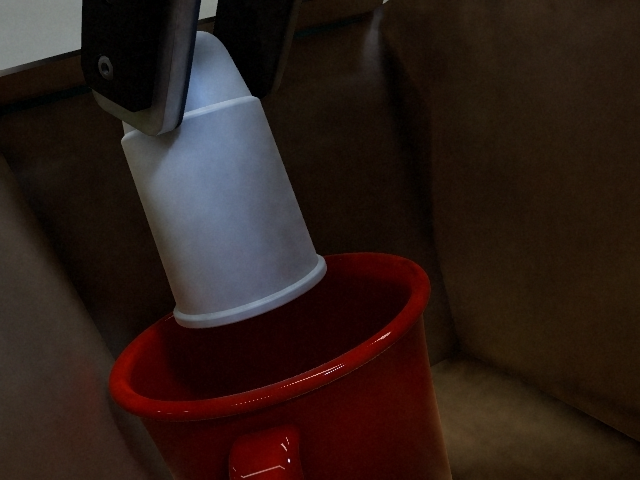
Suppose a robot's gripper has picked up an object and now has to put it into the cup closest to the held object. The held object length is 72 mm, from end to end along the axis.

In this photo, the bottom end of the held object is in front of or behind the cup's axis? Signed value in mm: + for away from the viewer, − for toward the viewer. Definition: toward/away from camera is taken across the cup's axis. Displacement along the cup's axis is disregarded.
7.0

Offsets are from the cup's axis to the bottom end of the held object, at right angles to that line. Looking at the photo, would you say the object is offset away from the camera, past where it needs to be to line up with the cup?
Yes

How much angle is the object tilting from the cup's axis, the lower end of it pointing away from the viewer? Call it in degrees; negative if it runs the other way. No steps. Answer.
-1

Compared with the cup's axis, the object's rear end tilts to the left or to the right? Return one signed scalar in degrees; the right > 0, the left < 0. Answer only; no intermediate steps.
-1

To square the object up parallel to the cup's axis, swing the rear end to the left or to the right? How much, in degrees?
1° right

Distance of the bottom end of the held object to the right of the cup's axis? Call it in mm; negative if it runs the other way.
-2.4

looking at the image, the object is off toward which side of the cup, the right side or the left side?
the left side
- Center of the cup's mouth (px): [268, 312]
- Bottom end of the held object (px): [253, 294]
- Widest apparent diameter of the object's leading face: 159 px
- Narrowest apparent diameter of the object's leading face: 45 px
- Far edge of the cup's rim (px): [255, 275]
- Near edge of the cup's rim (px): [291, 375]
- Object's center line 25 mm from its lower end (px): [224, 213]
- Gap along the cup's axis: 4.2 mm
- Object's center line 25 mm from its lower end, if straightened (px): [226, 213]
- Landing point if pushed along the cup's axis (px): [258, 307]
